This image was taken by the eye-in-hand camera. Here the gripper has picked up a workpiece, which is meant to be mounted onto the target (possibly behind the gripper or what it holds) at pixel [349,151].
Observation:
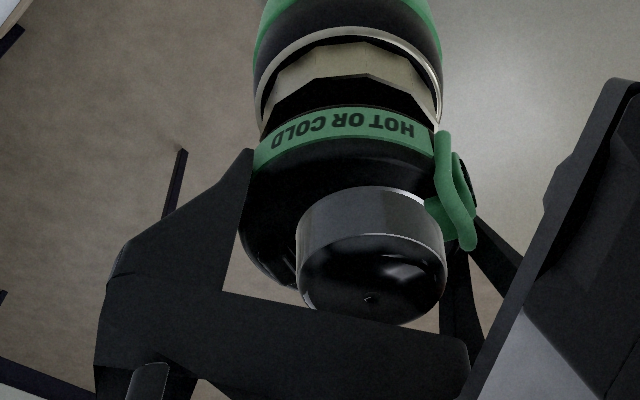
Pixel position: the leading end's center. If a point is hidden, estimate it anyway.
[349, 188]
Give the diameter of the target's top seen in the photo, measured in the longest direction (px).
178 px
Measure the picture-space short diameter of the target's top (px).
137 px
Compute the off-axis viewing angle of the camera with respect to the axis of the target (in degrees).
40 deg
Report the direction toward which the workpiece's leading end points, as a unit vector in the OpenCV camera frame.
[0.02, -0.70, 0.71]
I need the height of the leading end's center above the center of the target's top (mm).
16 mm
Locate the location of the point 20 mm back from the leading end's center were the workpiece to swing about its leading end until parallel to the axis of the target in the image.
[350, 231]
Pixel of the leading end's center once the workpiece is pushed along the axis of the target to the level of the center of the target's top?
[348, 159]
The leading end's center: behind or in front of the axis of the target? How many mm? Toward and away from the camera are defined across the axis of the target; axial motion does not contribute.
Behind, 4 mm
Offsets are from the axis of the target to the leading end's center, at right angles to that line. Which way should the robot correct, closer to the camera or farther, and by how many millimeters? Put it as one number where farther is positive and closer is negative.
-4 mm
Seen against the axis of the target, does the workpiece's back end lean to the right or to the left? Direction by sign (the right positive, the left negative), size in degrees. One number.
0
